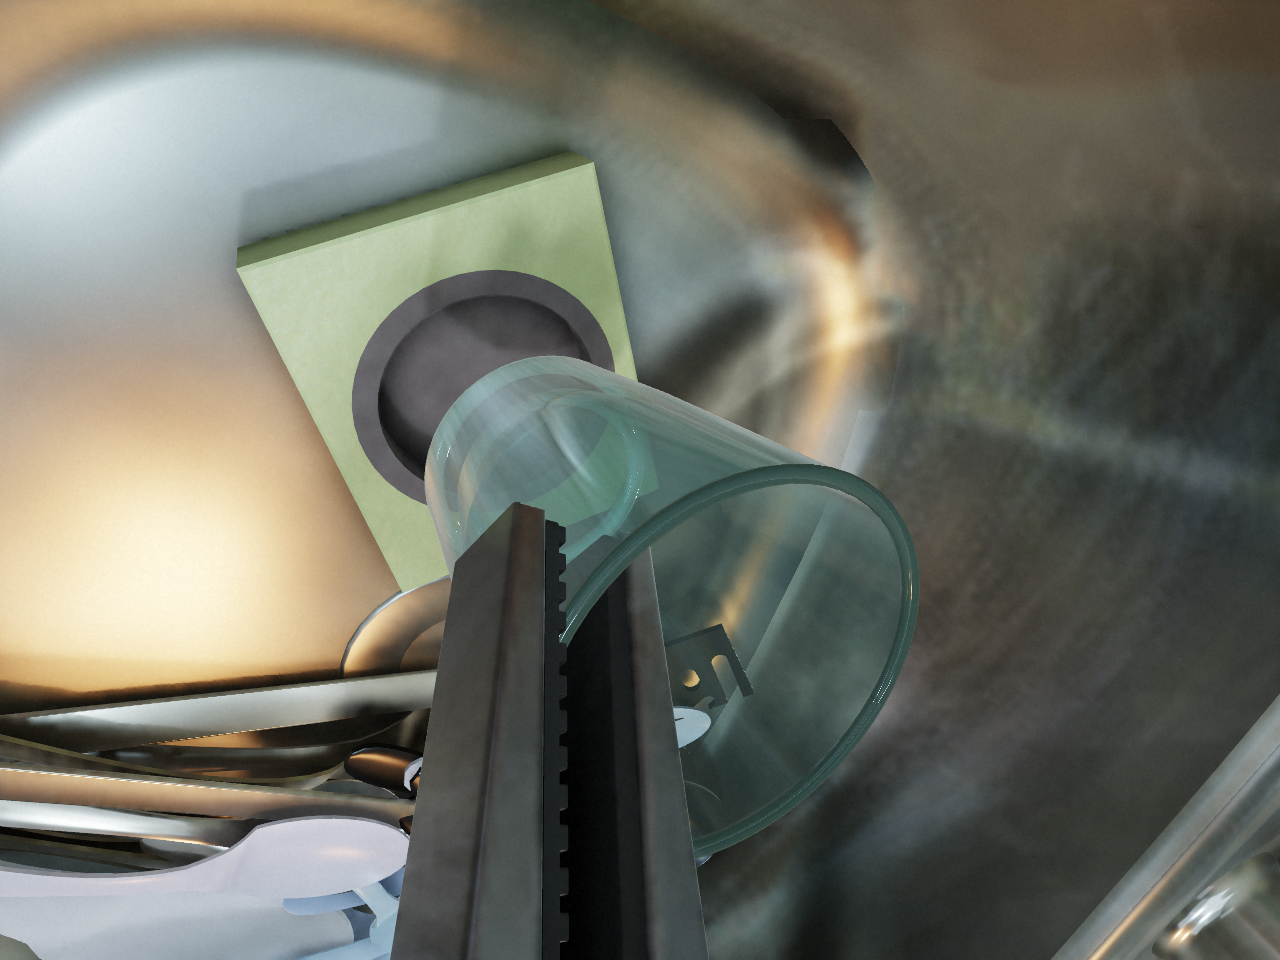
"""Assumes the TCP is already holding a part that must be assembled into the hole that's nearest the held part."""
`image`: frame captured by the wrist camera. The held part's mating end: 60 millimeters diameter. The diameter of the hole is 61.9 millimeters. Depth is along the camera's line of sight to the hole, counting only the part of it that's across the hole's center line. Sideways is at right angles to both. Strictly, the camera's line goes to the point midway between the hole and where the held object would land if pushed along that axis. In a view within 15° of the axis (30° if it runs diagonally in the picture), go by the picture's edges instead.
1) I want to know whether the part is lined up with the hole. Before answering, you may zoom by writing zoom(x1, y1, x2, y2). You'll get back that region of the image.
zoom(170, 150, 900, 880)
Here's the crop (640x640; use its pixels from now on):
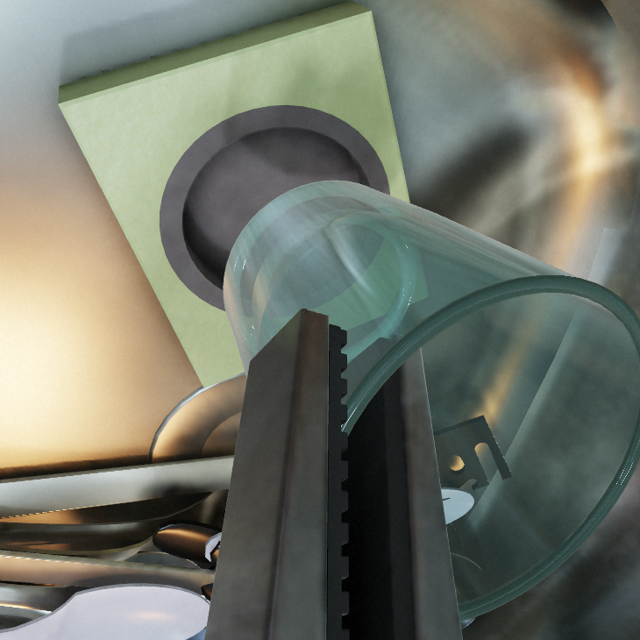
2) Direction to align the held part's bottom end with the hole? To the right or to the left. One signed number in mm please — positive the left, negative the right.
2.2
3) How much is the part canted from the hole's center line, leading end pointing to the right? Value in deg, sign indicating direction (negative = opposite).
-7
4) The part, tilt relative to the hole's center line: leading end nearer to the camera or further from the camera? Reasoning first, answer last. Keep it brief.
If it were straight, the part would be seen about 35° from end-on
It's seen about 30° from end-on
Its tail end leans 35 - 30 = 5° nearer to the camera, so its leading end points further from the camera
Answer: Further
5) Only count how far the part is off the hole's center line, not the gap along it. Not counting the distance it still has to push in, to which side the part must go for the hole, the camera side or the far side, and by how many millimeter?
To the camera side, 3.8 mm.
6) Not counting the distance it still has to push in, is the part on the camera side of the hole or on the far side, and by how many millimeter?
On the far side, 3.8 mm.
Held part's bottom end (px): [323, 277]
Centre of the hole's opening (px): [282, 220]
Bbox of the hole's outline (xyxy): [182, 126, 372, 301]
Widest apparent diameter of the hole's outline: 194 px
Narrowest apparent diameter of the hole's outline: 171 px
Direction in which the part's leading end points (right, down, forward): [-0.46, -0.38, 0.80]
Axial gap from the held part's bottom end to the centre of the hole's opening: 34.4 mm
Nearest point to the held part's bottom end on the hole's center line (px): [311, 271]
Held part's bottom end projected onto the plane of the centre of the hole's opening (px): [293, 226]
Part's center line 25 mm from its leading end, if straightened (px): [351, 324]
